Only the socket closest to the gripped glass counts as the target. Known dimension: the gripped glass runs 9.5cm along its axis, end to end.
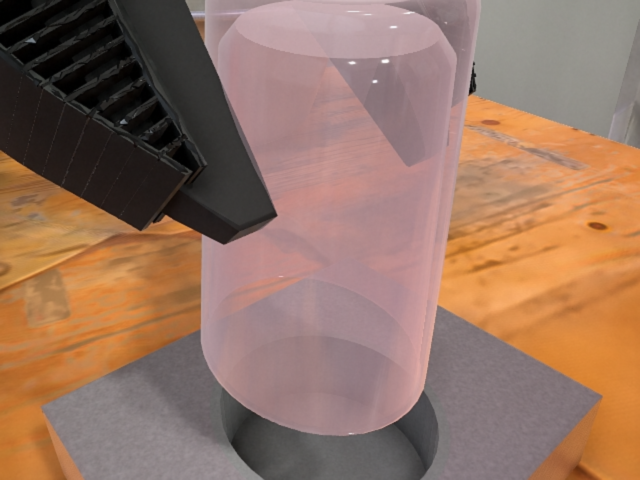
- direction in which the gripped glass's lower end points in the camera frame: [-0.06, 0.84, 0.54]
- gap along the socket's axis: 24.1 mm
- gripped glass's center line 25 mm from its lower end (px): x=316, y=270
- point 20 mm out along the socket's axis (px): x=326, y=354
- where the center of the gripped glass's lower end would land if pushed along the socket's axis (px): x=312, y=407

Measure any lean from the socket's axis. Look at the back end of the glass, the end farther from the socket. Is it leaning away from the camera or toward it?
Toward it

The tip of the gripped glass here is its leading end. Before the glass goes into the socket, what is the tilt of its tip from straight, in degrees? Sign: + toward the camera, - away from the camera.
-3.2°
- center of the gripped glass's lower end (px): x=311, y=344

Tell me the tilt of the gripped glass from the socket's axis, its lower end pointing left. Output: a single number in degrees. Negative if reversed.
3.3

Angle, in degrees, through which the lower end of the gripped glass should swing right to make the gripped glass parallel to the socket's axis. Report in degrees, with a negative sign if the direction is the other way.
3.3
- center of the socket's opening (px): x=326, y=406
